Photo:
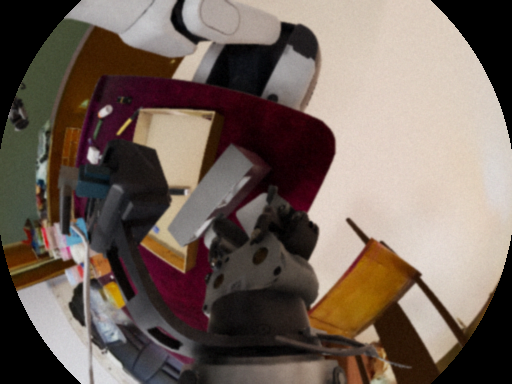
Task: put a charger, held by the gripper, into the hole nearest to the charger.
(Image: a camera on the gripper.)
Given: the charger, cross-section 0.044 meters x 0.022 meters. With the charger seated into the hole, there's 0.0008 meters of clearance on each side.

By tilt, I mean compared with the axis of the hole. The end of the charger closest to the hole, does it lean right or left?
It leans right.

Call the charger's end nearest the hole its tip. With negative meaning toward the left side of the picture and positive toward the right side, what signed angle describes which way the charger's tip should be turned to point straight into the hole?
-10.4°

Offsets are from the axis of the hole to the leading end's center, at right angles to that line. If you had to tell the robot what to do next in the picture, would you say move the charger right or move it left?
I'd say move it left.

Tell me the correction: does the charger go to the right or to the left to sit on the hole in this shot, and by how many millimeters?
To the left, 6 millimeters

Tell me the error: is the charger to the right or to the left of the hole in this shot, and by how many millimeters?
To the right, 6 millimeters

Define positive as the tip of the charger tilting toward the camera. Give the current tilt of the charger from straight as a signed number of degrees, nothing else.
-10.3
